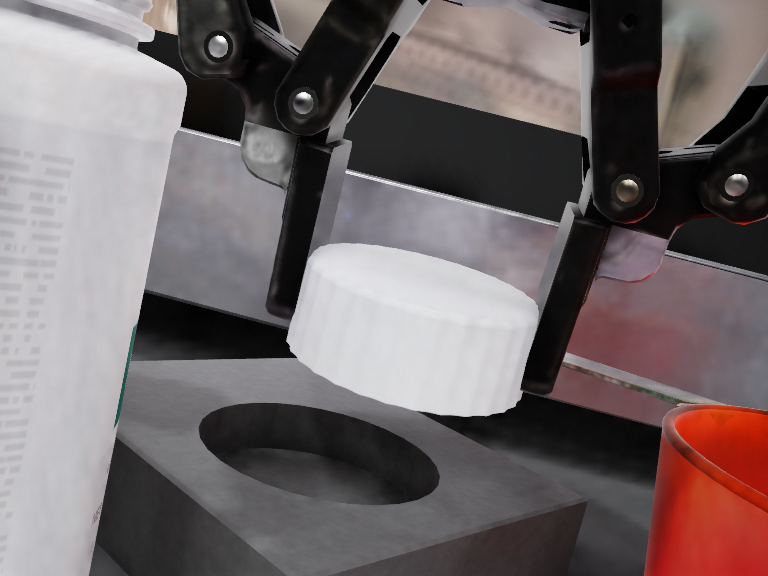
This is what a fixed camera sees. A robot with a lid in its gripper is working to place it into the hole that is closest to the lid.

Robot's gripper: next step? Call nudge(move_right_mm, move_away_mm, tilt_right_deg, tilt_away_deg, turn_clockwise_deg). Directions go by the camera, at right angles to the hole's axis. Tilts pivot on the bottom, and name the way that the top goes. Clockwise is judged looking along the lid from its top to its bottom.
nudge(-13.0, -3.4, -1, 5, 0)
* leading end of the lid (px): (404, 362)
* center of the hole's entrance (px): (321, 447)
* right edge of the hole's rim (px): (440, 476)
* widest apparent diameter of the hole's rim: 245 px
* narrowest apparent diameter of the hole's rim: 88 px
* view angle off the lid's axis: 71.2°
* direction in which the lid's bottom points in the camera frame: [-0.24, 0.94, 0.24]

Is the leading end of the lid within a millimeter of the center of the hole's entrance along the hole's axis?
no
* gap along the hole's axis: 21.7 mm
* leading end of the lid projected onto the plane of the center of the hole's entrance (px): (380, 456)
